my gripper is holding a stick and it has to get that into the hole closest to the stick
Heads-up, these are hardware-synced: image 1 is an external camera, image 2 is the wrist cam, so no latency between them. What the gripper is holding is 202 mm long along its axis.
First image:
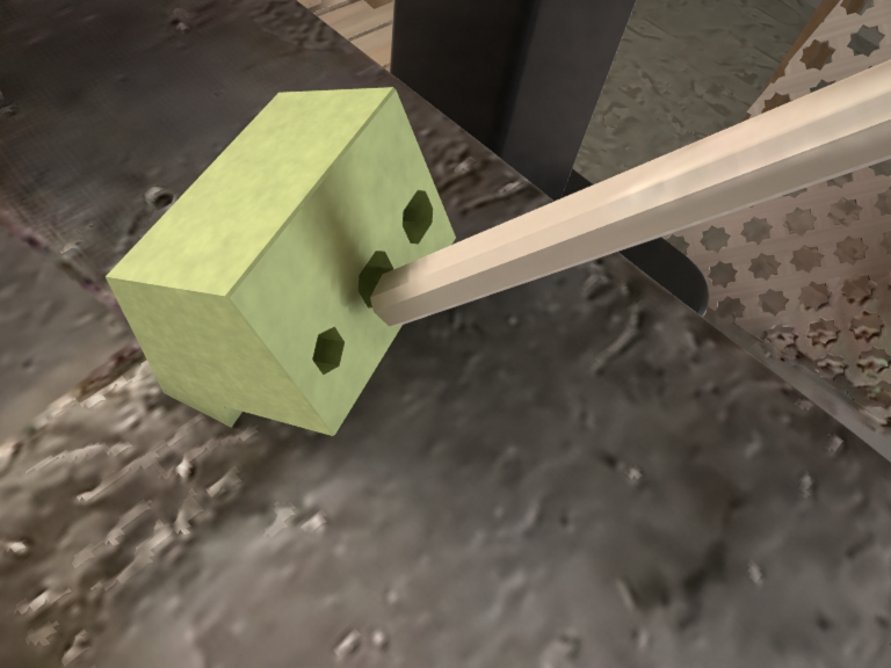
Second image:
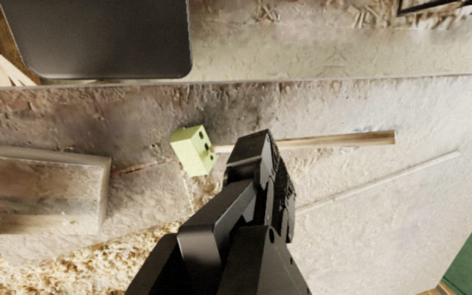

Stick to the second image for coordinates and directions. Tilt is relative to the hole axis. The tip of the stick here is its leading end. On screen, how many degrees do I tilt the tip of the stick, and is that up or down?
4°, down
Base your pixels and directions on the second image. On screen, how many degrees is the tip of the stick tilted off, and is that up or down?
4°, up
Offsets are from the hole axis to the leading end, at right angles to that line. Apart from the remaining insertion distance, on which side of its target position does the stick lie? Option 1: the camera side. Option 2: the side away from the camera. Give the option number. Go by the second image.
2
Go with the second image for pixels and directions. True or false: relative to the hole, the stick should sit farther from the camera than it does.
False
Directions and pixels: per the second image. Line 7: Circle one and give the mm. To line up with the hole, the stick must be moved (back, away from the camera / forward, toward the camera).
Forward, toward the camera, 2 mm
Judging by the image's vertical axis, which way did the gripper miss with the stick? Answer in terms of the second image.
Down
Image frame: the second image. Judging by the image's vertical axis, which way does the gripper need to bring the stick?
Up
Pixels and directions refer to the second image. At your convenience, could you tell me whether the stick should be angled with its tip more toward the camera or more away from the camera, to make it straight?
Toward
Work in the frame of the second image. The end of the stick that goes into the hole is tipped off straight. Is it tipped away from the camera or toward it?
away
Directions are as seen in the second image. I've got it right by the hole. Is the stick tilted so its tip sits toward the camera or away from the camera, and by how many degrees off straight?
Tip away from the camera, 24°
